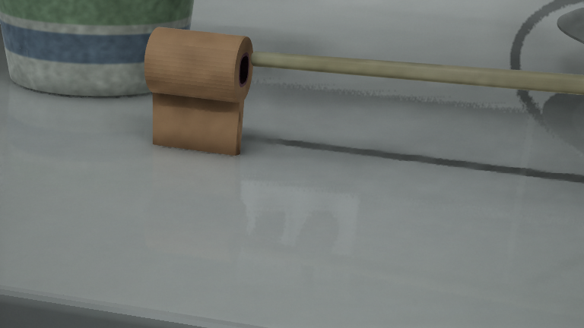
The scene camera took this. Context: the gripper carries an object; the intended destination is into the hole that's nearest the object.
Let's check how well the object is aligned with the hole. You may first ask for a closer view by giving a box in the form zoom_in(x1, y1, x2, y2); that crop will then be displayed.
zoom_in(230, 0, 370, 140)
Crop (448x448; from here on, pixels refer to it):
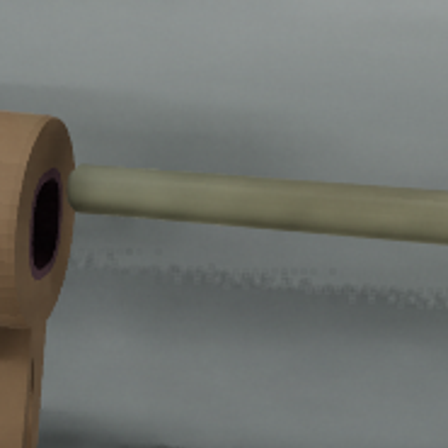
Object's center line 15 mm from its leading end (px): (255, 202)
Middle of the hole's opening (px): (46, 223)
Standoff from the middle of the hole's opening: 2 mm
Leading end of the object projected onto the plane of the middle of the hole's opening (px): (44, 184)
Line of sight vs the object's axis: 74°
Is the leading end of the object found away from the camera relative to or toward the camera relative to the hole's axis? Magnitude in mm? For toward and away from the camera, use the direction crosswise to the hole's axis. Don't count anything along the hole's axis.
2 mm toward
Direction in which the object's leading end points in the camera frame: [-0.97, -0.10, 0.21]
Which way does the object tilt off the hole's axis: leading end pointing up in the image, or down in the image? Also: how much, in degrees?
2° down
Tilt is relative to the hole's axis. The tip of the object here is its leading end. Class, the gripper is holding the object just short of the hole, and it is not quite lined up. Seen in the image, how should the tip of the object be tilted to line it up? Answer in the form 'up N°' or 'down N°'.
up 2°
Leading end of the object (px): (71, 187)
